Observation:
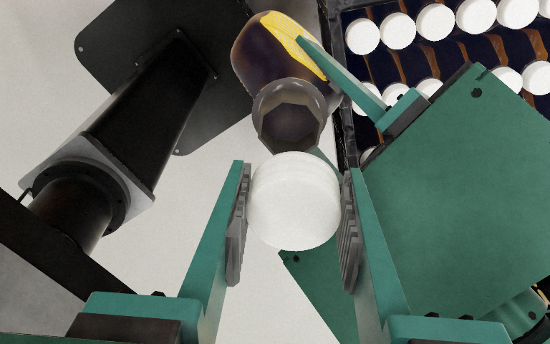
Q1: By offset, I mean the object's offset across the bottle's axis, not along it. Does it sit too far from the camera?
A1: Yes.

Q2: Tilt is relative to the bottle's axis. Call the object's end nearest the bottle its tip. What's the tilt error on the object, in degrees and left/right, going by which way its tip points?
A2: 4° right

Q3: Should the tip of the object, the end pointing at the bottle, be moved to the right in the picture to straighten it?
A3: No

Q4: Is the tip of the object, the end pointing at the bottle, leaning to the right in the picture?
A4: Yes
